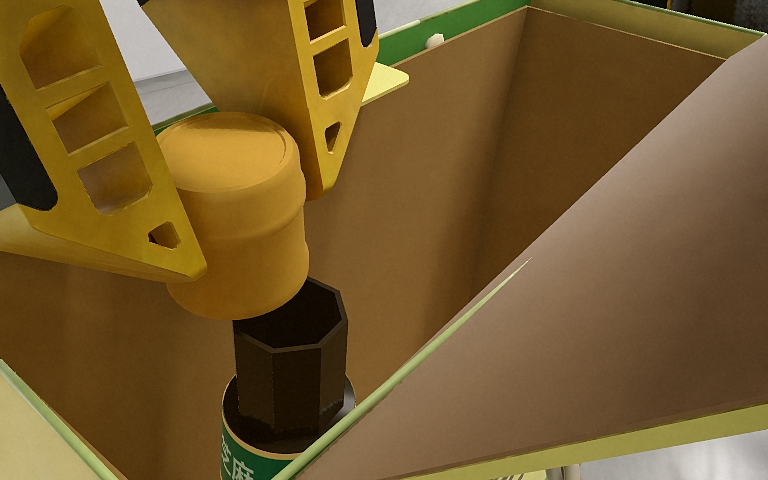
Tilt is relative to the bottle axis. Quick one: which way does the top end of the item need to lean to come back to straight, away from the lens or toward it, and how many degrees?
Away from the lens, 5°
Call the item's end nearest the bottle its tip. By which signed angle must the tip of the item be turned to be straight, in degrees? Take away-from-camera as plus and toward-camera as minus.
-5°
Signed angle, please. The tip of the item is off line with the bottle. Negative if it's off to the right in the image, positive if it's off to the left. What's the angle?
-3°
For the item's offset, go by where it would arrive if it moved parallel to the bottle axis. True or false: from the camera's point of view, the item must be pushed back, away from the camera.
False
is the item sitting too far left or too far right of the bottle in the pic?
too far left
